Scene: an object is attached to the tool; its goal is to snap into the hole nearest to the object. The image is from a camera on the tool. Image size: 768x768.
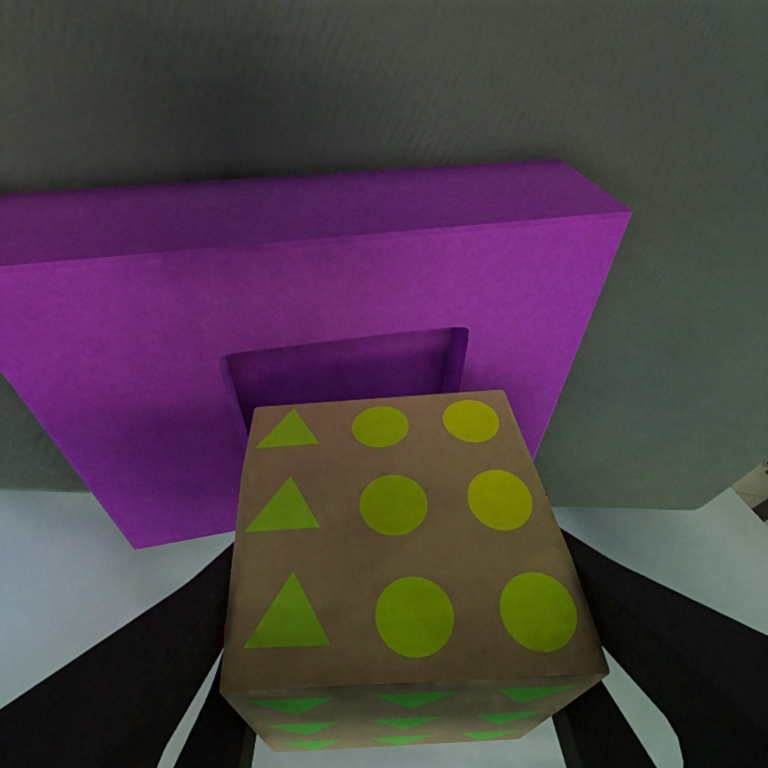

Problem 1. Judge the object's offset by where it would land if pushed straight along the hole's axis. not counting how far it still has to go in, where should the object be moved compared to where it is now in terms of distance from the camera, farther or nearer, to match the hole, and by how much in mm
nearer, 3.1 mm
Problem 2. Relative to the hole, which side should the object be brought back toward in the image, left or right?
Left
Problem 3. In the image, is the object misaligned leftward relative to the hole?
No
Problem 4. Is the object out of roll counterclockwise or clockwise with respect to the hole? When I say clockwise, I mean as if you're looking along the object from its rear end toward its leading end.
counterclockwise
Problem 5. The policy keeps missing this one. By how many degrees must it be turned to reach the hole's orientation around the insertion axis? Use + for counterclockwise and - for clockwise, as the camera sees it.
-4°
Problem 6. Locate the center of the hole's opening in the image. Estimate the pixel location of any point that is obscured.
(352, 424)
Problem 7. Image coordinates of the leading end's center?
(386, 469)
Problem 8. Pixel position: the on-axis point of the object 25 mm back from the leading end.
(391, 559)
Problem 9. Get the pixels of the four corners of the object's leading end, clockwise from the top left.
(254, 406), (505, 388), (482, 514), (299, 527)
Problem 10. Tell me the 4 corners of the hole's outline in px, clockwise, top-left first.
(214, 355), (471, 323), (444, 469), (259, 502)
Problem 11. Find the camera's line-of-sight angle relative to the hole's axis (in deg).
49
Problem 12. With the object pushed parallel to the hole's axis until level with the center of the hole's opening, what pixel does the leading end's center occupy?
(374, 425)
